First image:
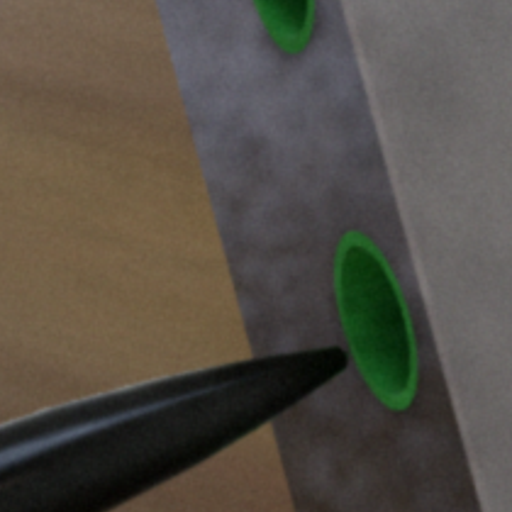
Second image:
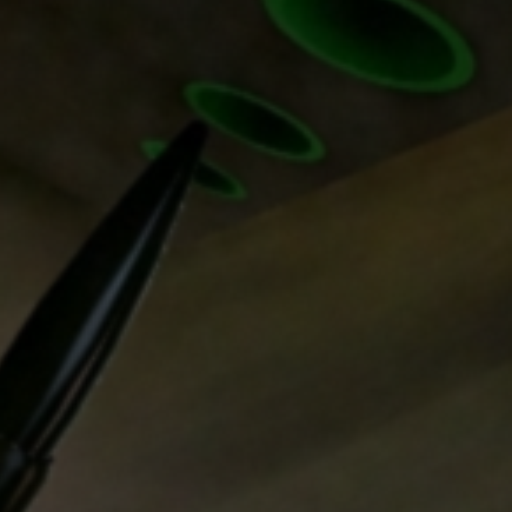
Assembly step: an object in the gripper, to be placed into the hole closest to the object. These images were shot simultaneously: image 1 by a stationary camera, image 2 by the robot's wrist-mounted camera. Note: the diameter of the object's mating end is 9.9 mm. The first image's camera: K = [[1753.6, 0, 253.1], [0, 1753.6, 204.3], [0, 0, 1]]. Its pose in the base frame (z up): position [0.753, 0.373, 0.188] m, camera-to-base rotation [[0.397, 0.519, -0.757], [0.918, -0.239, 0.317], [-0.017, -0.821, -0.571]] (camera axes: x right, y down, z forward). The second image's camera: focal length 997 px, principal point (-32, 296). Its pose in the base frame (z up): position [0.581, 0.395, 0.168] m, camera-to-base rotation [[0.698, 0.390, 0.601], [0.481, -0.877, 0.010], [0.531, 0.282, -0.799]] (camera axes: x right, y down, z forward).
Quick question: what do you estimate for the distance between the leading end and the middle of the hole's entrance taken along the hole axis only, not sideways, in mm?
1.4 mm
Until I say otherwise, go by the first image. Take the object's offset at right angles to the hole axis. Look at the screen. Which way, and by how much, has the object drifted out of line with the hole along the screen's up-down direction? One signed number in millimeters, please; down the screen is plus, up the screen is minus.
+2.1 mm
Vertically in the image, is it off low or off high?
Low
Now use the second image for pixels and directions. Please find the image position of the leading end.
(203, 120)
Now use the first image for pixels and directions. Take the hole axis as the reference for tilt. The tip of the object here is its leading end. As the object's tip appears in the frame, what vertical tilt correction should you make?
Tip tilted down
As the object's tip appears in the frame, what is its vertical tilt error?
Tip tilted up
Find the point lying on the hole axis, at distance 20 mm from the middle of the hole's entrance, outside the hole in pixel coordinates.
(144, 387)
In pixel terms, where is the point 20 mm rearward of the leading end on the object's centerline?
(126, 442)
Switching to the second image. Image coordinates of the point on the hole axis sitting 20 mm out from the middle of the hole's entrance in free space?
(156, 298)
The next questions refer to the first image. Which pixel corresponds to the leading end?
(348, 354)
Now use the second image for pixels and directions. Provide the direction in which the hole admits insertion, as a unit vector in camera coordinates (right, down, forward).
[0.48, -0.88, 0.01]
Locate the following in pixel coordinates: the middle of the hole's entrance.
(252, 122)
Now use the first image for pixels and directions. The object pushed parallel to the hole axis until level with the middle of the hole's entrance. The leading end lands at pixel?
(363, 350)
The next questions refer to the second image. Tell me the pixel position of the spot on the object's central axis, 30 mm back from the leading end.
(50, 368)
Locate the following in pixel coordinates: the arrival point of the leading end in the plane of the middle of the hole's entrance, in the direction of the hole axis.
(210, 107)
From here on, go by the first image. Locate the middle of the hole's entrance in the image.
(374, 320)
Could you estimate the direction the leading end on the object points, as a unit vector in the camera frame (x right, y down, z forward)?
[0.90, -0.33, 0.28]
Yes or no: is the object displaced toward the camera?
No
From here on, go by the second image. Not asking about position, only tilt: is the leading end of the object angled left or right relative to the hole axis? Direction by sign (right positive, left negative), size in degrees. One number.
3
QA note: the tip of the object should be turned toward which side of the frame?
Left
